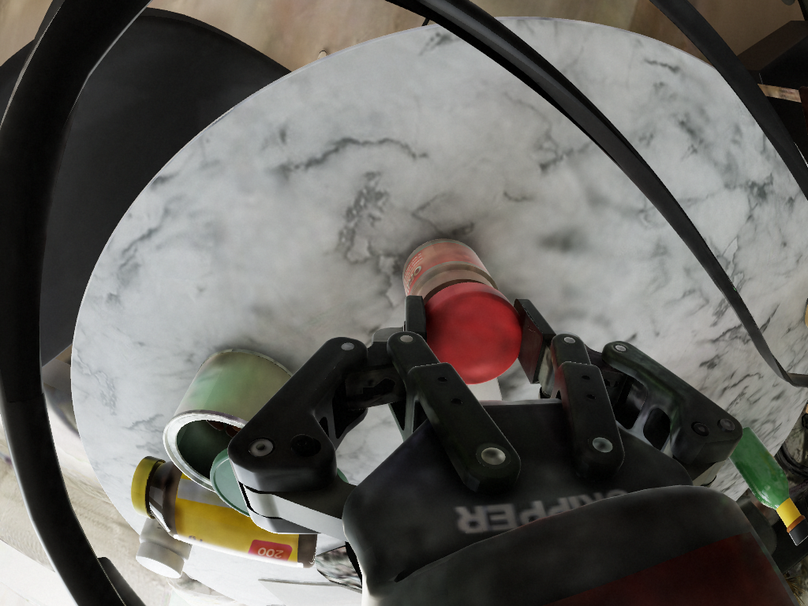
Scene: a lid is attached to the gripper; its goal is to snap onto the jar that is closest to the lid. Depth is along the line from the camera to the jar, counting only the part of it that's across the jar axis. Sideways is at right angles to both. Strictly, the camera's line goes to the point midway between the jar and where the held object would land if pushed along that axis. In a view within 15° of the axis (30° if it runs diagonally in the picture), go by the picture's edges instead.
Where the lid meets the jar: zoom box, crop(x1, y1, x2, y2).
crop(350, 230, 530, 410)
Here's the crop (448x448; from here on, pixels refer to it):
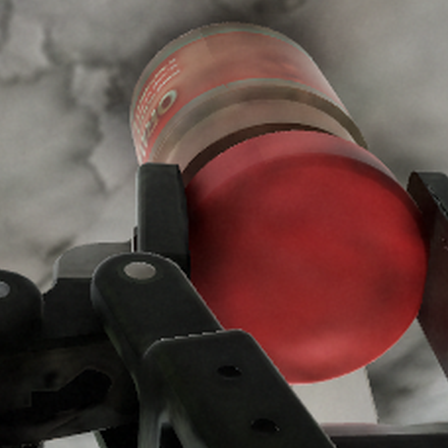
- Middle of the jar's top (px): [276, 220]
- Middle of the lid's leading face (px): [291, 247]
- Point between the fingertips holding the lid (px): [286, 212]
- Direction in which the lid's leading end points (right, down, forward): [-0.03, -0.39, 0.92]
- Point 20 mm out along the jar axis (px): [297, 282]
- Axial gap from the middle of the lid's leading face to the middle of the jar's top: 10 mm
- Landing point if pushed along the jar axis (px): [280, 216]
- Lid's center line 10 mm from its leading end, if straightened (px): [303, 279]
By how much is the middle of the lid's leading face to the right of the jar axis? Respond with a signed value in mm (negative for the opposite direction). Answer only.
1
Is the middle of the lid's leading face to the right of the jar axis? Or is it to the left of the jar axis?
Right
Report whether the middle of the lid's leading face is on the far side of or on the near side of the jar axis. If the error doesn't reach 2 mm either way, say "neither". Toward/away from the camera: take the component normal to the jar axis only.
neither
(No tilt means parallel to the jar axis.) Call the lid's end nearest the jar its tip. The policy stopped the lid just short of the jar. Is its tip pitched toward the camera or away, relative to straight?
Its tip is pitched away from the camera.
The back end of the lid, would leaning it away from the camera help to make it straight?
Yes
